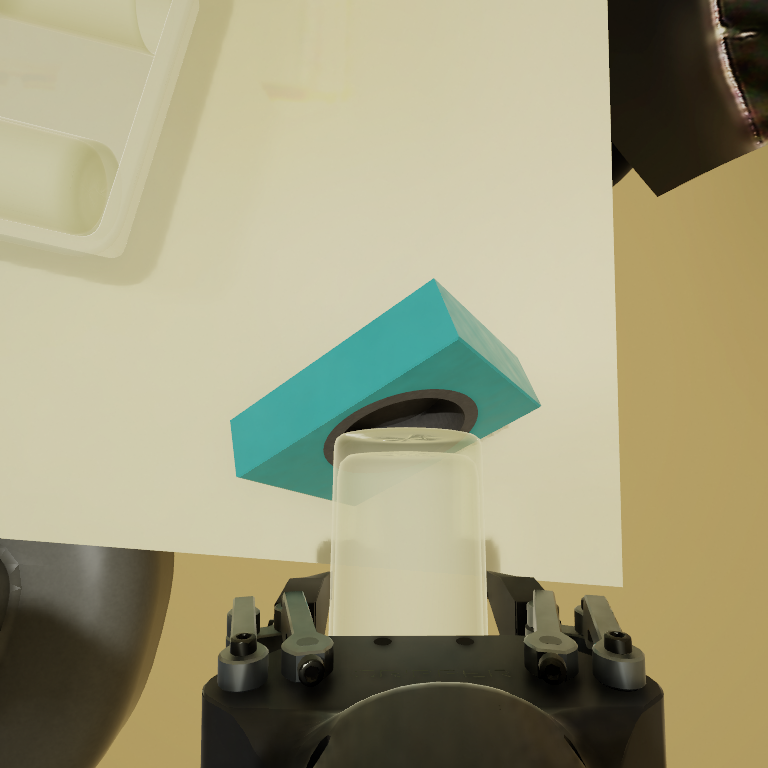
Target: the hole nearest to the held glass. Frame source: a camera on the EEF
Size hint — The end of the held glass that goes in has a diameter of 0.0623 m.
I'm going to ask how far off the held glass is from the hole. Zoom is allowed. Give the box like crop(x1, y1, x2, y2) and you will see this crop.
crop(220, 280, 690, 750)
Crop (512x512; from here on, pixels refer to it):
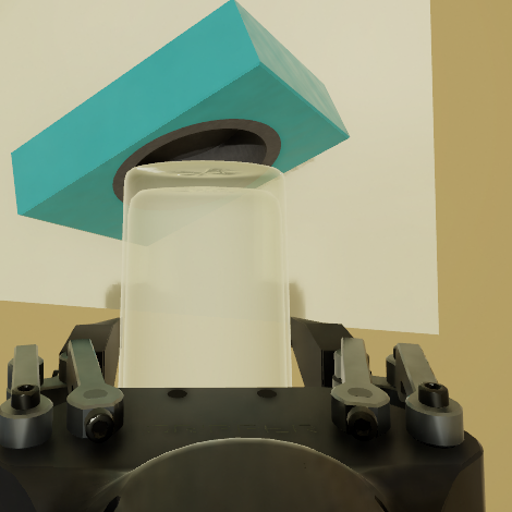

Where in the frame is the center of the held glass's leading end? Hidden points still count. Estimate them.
x=204, y=169

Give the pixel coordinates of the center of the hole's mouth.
x=198, y=169

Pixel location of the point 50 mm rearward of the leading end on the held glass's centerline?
x=204, y=303

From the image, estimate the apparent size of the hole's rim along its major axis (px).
143 px

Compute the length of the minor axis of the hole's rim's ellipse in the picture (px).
65 px

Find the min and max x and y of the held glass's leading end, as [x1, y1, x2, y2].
[128, 159, 281, 178]

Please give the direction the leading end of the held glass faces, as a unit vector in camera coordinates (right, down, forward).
[0.01, -0.98, 0.22]

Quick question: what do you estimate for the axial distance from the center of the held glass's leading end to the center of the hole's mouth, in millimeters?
13.4 mm

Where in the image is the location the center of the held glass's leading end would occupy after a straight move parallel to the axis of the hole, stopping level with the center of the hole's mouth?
x=195, y=141

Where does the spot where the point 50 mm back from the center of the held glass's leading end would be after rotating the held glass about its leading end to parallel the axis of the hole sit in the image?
x=243, y=294

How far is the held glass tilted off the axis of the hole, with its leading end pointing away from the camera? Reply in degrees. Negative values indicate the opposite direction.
-19

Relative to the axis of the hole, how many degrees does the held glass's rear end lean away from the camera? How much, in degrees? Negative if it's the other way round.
+19

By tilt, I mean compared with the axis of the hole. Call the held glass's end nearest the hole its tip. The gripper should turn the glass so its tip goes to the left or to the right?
So the tip goes to the left.

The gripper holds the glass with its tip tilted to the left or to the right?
The tip is tilted to the right.

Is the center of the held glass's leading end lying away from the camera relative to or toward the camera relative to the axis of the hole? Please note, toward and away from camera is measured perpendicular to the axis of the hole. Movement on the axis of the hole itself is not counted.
toward

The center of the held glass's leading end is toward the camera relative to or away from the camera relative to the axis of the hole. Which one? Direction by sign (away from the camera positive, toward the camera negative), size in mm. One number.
-24.8
